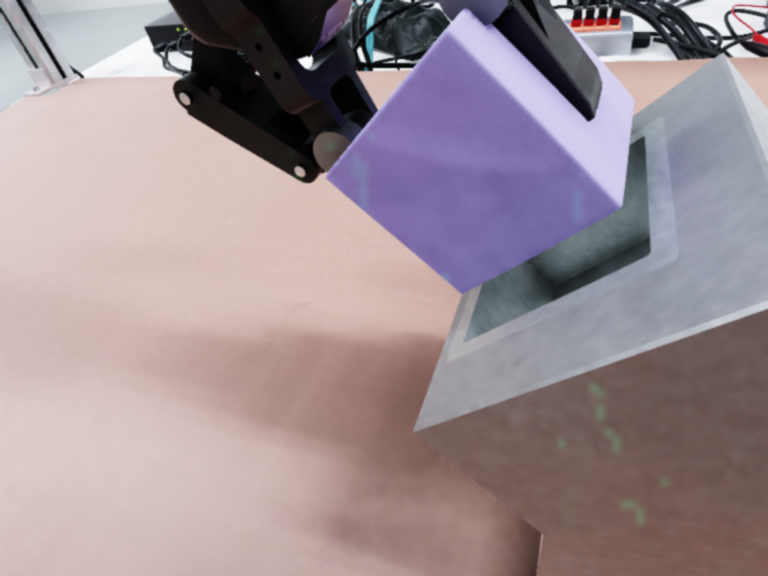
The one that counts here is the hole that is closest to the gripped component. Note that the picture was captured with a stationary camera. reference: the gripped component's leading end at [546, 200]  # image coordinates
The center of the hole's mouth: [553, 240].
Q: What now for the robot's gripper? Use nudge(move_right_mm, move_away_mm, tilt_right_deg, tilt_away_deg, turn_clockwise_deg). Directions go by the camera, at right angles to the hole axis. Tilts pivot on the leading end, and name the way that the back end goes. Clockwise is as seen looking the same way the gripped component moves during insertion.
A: nudge(-7.0, -11.4, 1, 0, -4)
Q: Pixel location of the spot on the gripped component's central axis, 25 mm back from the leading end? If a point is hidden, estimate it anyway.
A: [493, 149]
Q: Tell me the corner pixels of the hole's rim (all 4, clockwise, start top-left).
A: [498, 233], [645, 134], [650, 254], [462, 346]
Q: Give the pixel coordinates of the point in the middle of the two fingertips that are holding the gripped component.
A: [518, 172]
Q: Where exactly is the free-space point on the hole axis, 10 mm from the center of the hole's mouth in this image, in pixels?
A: [532, 219]
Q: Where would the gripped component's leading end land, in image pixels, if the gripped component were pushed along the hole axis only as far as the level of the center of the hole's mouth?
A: [561, 215]
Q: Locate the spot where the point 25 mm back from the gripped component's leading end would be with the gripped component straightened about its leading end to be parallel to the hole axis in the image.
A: [494, 147]
